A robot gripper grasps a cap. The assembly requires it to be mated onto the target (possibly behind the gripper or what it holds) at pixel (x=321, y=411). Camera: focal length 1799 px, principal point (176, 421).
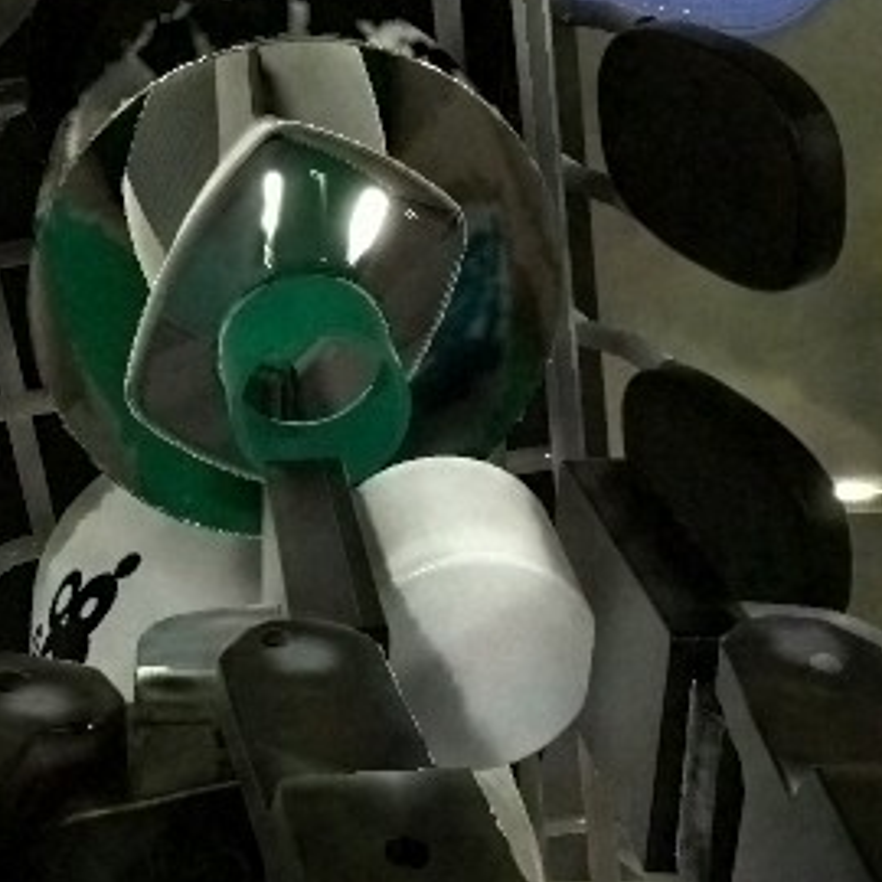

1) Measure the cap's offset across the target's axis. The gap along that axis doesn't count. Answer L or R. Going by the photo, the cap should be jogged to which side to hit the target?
L
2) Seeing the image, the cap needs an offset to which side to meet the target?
The left
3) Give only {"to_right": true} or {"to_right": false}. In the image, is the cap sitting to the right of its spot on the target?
{"to_right": true}
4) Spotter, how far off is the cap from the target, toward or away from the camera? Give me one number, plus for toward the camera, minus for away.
-3.5 mm
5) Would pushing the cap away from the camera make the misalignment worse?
Yes
